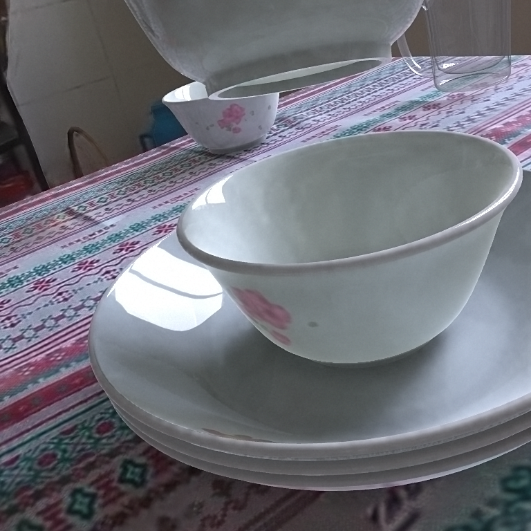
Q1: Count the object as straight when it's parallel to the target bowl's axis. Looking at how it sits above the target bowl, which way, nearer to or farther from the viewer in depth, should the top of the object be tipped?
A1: Toward the viewer
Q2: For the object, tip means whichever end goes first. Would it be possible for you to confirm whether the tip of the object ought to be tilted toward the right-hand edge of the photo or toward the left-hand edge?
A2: It ought to be tilted toward the right-hand edge.
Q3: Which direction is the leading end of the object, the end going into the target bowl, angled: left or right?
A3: left
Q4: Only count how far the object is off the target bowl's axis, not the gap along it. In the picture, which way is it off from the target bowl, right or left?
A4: left
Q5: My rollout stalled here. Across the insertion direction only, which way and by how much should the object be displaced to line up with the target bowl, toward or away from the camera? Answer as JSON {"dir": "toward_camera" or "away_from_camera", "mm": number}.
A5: {"dir": "away_from_camera", "mm": 4}
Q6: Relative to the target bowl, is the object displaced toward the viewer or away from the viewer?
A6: Toward the viewer
